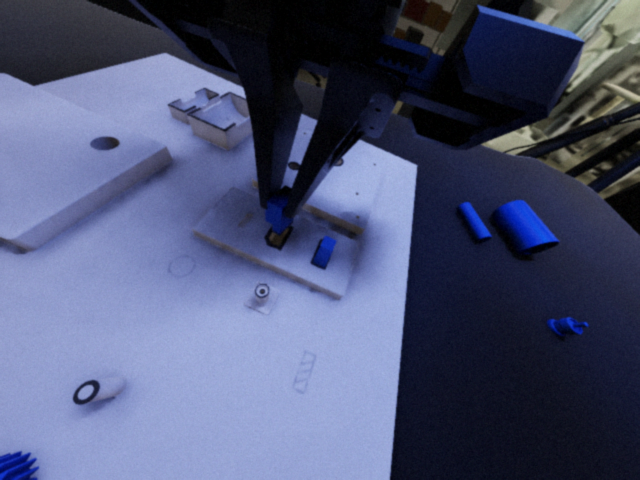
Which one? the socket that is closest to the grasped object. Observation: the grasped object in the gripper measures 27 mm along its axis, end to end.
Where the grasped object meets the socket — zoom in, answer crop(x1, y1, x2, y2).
crop(230, 160, 330, 260)
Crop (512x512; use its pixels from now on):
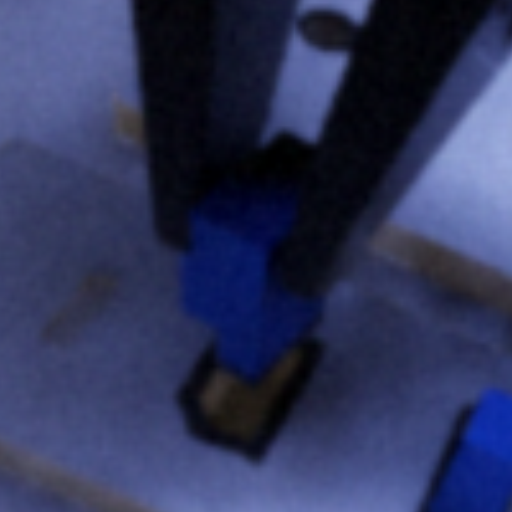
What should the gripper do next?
Tilt the grasped object's tail end 10° to the near side, pivoting on its leading end. Move the grasped object 2 mm left. Then guide it straight in.
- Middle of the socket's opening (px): [250, 381]
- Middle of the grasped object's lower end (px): [265, 341]
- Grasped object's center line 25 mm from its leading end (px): [275, 198]
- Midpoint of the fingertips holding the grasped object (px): [257, 273]
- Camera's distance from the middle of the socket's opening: 14.8 cm
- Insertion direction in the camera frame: [-0.23, 0.51, 0.83]
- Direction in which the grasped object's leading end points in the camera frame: [-0.20, 0.65, 0.73]
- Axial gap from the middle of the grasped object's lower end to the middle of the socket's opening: 10 mm
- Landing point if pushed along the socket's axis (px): [261, 381]
